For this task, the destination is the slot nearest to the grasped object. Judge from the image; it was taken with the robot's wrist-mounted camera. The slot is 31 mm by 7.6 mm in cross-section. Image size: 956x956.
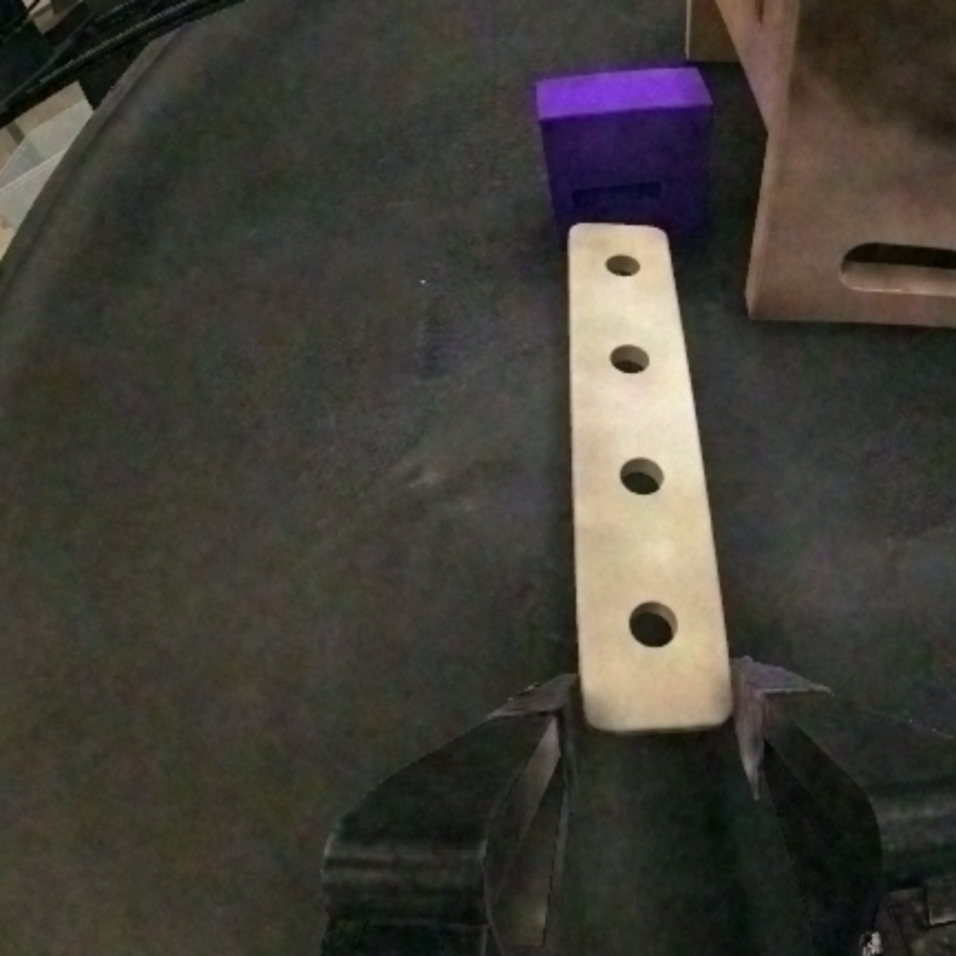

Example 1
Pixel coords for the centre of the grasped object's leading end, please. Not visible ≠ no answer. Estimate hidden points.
[616, 230]
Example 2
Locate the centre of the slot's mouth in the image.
[618, 194]
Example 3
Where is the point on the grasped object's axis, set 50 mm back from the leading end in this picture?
[625, 341]
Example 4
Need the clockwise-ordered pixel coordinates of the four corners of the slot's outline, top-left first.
[571, 191], [665, 181], [664, 198], [573, 208]
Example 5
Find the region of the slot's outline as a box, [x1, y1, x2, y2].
[571, 181, 665, 208]
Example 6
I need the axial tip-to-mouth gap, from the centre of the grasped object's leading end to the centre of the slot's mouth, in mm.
23.2 mm
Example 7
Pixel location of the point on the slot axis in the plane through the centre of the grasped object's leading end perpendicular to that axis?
[627, 236]
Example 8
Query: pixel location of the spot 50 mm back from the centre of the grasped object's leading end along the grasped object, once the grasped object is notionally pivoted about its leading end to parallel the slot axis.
[638, 347]
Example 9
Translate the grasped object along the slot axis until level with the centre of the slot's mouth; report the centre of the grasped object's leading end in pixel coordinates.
[608, 188]
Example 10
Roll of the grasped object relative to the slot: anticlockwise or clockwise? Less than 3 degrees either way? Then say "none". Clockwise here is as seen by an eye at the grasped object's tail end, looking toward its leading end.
Clockwise
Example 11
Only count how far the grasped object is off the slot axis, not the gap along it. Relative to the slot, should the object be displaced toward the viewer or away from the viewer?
Away from the viewer
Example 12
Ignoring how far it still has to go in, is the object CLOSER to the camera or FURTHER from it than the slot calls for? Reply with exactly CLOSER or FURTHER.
CLOSER
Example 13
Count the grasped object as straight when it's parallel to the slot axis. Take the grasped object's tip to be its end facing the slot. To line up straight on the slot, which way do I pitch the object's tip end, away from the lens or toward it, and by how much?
Toward the lens, 3.4°
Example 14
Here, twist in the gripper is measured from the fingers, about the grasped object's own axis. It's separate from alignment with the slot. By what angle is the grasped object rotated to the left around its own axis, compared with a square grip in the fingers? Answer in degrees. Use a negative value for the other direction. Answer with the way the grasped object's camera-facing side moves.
-8.2
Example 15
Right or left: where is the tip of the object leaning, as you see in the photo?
right
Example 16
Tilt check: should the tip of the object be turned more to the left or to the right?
left
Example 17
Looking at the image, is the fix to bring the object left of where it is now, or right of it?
The fix is to bring it right.
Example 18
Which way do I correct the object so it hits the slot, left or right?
right
